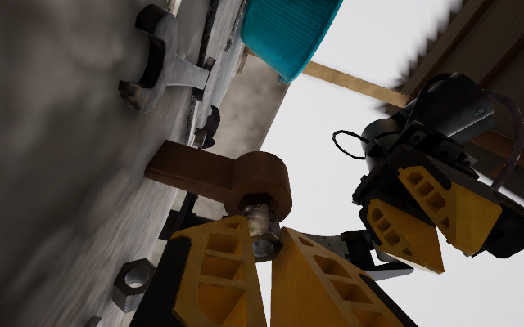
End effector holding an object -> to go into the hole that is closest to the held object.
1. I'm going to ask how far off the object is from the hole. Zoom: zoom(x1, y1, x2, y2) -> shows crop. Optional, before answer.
zoom(200, 180, 300, 280)
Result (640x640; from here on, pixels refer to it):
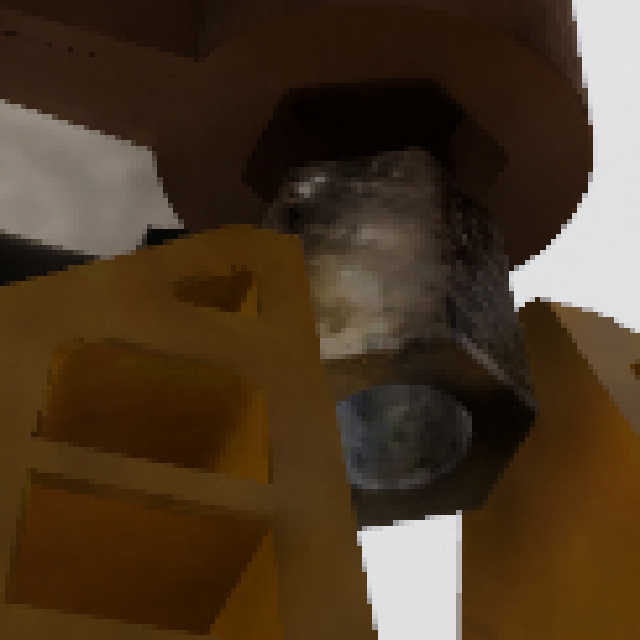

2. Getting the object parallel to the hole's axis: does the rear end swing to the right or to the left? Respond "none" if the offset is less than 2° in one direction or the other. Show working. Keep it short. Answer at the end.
Leading end at [372, 243]
10 mm back along its center line: [383, 340]
If it were straight, that would be at [369, 351]
The difference has a component of 13.0 px to the right
At about 14.0 px/mm, that's 13.0 / 14.0 = 0.9 mm
Its rear end leans asin(0.9 / 10) = 5° that way, so its leading end points to the left
Answer: Left

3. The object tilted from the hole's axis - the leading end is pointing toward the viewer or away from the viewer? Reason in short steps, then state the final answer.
If it were straight, the object would be seen about 50° from end-on
It's seen about 43° from end-on
Its rear end leans 50 - 43 = 7° toward the viewer, so its leading end points away from the viewer
Answer: Away

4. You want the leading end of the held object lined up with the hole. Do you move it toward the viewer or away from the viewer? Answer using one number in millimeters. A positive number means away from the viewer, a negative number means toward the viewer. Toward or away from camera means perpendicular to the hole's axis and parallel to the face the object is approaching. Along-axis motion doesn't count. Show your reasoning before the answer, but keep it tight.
Leading end at [372, 243], hole at [374, 168]
Gap along the axis ≈ 2.5 mm
Pushed straight in, it lands at [372, 218]
Its miss has a component of 50.2 px away from the viewer
Scale that way ≈ 8.81 px/mm
Offset = 50.2 / 8.81 = 5.7 mm
Answer: -5.7
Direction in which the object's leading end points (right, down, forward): [-0.09, -0.48, 0.87]
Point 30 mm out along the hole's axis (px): [366, 539]
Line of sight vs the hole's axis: 47°
